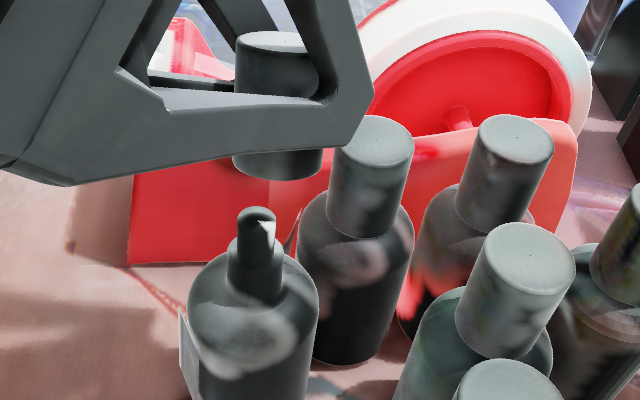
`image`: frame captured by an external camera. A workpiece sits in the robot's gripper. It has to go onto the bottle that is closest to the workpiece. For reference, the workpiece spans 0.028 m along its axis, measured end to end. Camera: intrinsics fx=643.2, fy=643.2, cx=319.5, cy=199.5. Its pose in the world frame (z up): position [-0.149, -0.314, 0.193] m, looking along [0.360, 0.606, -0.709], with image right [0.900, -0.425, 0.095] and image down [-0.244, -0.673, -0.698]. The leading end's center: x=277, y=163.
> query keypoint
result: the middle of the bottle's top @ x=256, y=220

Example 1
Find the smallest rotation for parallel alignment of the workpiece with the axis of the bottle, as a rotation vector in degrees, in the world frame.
[18, -8, 0]
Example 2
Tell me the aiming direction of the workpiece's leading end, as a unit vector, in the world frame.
[-0.14, -0.30, -0.94]
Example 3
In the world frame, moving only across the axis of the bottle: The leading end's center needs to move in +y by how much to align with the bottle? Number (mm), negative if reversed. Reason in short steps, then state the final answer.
Move right ≈ -4.1 mm, along [0.91, -0.41, 0.00]
Move away from the camera ≈ -9.3 mm, along [0.41, 0.91, 0.00]
y: -4.1 × -0.41 + -9.3 × 0.91 = -6.8 mm
So: -6.8
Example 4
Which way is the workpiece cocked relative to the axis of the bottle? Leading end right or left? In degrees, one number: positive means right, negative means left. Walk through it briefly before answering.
Leading end at x=277, y=163
20 mm back along its center line: x=282, y=79
If it were straight, that would be at x=281, y=93
The difference has a component of 0.6 px right
At about 4.68 px/mm, that's 0.6 / 4.68 = 0.1 mm
Its top leans asin(0.1 / 20) = 0° that way
So: 0
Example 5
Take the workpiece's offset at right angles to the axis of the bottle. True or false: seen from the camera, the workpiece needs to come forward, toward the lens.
True
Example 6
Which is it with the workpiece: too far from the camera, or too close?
Too far from the camera, 9.3 mm.
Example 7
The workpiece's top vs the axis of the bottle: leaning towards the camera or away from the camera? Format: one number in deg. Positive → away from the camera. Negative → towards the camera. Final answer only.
19
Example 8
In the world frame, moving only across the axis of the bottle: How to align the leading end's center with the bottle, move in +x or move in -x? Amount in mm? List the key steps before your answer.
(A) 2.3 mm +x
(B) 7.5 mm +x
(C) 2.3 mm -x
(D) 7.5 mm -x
Move right ≈ -4.1 mm, along [0.91, -0.41, 0.00]
Move away from the camera ≈ -9.3 mm, along [0.41, 0.91, 0.00]
x: -4.1 × 0.91 + -9.3 × 0.41 = -7.5 mm
So: D
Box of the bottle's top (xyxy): [236, 205, 276, 234]
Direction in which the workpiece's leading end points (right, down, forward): [-0.09, 0.90, 0.44]
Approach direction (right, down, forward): [-0.09, 0.70, 0.71]
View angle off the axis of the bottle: 43°
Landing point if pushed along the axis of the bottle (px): x=275, y=192
